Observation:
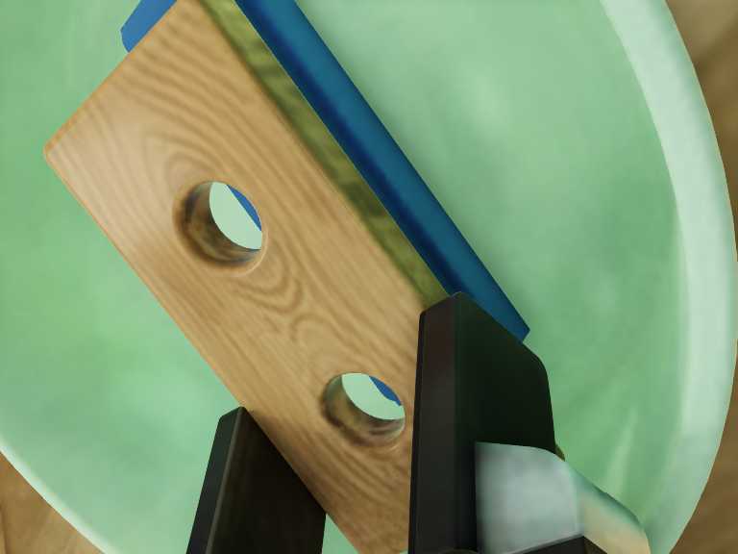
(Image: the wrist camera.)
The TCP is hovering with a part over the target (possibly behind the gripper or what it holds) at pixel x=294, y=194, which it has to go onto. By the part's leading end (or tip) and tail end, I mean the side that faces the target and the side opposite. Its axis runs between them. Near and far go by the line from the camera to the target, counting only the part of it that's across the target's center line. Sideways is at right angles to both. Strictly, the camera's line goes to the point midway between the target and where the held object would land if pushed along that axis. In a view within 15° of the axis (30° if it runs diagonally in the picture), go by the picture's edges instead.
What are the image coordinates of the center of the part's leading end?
(314, 293)
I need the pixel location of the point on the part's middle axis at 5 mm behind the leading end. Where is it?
(301, 306)
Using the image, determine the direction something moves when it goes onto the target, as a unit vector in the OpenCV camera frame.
[0.48, -0.43, 0.77]
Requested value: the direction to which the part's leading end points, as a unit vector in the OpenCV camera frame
[0.35, -0.40, 0.84]
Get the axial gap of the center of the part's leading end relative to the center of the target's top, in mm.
19 mm
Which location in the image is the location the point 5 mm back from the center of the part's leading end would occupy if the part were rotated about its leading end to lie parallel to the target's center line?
(297, 307)
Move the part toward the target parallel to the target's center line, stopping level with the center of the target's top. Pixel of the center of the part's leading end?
(369, 247)
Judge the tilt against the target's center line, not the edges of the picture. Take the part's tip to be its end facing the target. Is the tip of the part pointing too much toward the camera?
No
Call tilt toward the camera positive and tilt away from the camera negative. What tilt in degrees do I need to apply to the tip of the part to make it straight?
+8°
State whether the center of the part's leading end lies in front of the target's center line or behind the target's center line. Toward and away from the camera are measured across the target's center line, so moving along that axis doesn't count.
In front
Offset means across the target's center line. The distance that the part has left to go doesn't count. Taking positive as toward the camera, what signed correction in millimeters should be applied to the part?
-7 mm
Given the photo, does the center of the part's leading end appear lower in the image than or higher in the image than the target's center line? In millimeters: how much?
Lower, 16 mm
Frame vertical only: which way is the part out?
Toward the bottom
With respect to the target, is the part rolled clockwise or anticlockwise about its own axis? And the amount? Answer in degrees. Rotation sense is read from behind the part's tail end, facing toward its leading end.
Clockwise, 2 degrees
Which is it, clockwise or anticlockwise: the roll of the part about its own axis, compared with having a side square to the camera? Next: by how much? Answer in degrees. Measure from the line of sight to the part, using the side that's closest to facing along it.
Clockwise, 11 degrees
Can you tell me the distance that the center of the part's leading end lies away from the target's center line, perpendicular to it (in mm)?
18 mm
